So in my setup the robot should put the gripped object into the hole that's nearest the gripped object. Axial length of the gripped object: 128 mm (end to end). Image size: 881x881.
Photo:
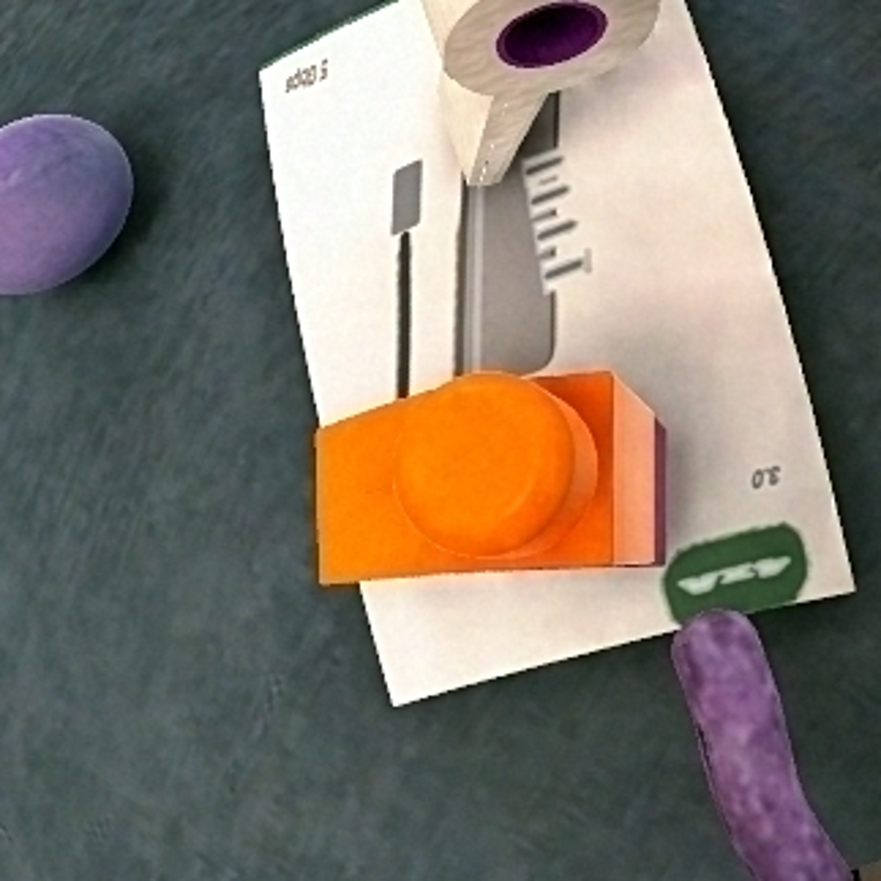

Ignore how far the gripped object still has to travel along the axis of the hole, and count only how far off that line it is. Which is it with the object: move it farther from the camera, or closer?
Move it closer to the camera, 5 mm.

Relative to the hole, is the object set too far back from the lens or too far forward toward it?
Too far back from the lens, 5 mm.

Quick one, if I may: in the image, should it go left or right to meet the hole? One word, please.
right

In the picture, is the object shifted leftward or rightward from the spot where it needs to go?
It's shifted leftward.
